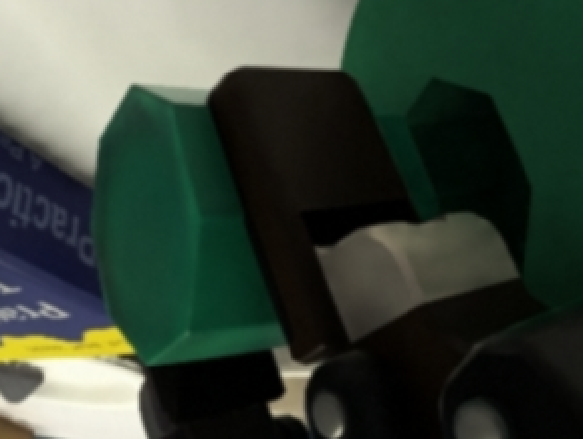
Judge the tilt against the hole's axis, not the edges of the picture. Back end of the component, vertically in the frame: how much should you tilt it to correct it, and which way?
4°, down

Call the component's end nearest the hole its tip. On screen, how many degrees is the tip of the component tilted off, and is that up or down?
4°, down

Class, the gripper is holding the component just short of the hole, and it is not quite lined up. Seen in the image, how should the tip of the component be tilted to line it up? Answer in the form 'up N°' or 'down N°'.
up 4°

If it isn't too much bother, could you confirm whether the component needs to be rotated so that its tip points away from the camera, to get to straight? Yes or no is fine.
No

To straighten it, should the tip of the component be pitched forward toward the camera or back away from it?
The tip should be pitched forward toward the camera.

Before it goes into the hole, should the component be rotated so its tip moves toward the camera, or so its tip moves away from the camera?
It should be rotated so its tip moves toward the camera.

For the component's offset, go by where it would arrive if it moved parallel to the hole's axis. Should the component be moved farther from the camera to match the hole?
No

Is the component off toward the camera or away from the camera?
away from the camera
